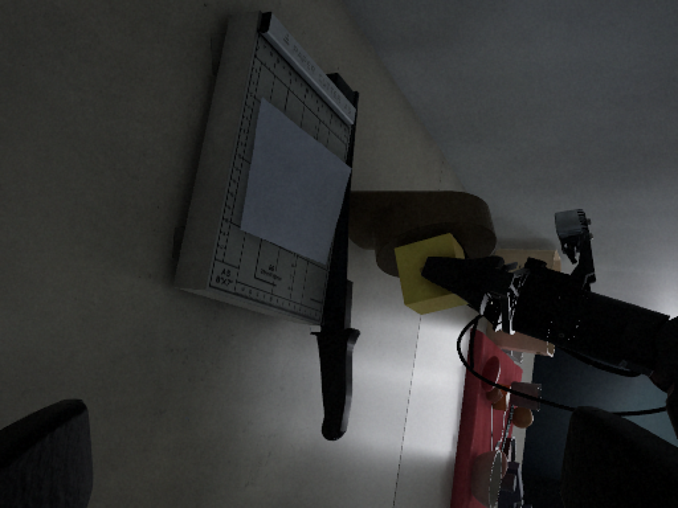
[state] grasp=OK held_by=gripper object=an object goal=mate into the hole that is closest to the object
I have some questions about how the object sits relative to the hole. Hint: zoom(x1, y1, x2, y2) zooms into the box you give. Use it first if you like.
zoom(350, 200, 510, 360)
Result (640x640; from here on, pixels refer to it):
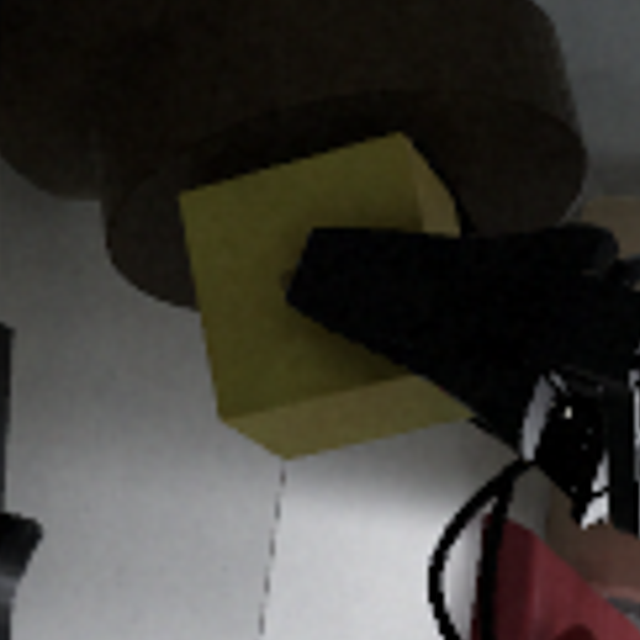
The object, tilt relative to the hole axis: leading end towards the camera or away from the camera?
Towards
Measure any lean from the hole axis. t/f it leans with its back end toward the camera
false
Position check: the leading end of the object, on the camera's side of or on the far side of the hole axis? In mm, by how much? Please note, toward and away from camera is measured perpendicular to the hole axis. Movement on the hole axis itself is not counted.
Can't tell exactly from this view: somewhere between 38.0 mm to the camera's side and 24.0 mm to the camera's side. A closer look or another angle would help.
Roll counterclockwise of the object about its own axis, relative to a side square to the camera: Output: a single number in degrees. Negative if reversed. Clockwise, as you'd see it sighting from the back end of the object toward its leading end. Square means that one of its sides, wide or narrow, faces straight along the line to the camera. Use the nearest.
11
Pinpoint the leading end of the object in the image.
(318, 193)
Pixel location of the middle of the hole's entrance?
(345, 215)
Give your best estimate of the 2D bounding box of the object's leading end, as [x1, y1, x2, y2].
[177, 130, 451, 250]
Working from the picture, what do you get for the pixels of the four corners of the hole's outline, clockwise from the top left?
(207, 199), (426, 138), (477, 230), (273, 285)
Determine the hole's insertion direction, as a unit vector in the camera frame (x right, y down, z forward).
[-0.09, -0.88, 0.46]
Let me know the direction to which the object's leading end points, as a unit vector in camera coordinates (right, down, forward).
[-0.15, -0.93, 0.33]
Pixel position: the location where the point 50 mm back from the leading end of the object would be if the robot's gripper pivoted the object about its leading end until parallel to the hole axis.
(351, 368)
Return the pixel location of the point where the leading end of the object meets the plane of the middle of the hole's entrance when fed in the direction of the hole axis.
(314, 175)
